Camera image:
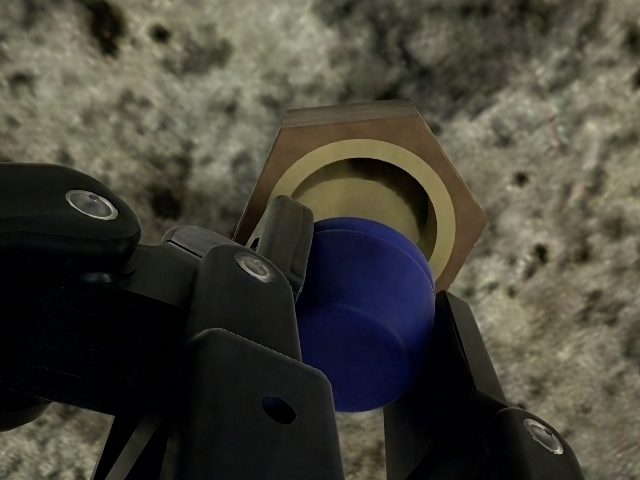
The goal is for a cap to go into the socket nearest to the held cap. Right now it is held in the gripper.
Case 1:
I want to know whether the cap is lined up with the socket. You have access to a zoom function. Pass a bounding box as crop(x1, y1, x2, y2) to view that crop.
crop(200, 60, 590, 450)
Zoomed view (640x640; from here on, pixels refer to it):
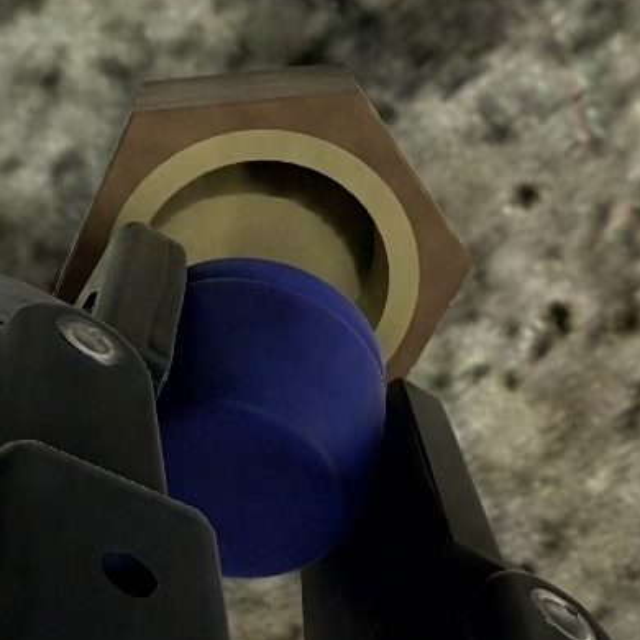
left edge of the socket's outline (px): x=133, y=294
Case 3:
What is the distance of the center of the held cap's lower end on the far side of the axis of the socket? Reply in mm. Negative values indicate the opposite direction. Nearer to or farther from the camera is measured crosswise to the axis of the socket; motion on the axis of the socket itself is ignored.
+3.8
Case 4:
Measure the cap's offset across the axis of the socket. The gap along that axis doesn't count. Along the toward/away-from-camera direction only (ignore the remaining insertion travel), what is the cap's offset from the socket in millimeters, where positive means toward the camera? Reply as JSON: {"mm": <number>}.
{"mm": -3.8}
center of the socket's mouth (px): x=260, y=284
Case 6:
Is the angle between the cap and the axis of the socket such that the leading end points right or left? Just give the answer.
right
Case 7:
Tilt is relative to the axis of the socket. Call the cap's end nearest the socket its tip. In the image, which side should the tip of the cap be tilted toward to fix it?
Left
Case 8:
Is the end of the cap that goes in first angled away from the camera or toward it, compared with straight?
toward
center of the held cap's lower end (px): x=256, y=356
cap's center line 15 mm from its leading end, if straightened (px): x=261, y=420
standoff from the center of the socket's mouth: 12.7 mm
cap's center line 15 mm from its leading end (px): x=231, y=445
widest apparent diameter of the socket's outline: 257 px
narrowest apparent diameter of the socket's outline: 236 px
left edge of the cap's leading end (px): x=135, y=348
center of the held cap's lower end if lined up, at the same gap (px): x=264, y=326
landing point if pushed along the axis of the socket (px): x=253, y=312
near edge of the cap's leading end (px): x=241, y=250
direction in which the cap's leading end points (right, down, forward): [0.22, -0.59, 0.78]
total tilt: 18°
